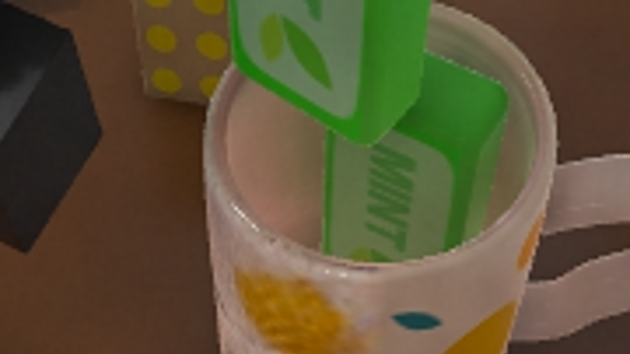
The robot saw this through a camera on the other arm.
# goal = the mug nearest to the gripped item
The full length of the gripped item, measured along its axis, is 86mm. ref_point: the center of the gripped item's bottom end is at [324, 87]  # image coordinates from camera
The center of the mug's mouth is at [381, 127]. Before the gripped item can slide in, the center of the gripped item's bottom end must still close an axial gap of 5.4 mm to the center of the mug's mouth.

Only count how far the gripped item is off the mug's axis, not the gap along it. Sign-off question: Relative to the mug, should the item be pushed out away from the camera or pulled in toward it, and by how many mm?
In toward the camera, 7 mm

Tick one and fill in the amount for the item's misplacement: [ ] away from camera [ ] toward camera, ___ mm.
Away from camera, 7 mm

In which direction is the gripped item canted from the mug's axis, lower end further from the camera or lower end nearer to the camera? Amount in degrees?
1 degree further

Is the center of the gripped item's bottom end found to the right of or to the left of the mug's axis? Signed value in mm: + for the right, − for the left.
-16
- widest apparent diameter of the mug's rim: 319 px
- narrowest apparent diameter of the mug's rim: 257 px
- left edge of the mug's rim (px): [222, 122]
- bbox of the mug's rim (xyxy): [222, 4, 540, 261]
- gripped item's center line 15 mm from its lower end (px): [325, 40]
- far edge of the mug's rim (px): [387, 3]
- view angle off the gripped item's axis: 44 degrees
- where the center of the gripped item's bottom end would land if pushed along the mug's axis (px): [324, 104]
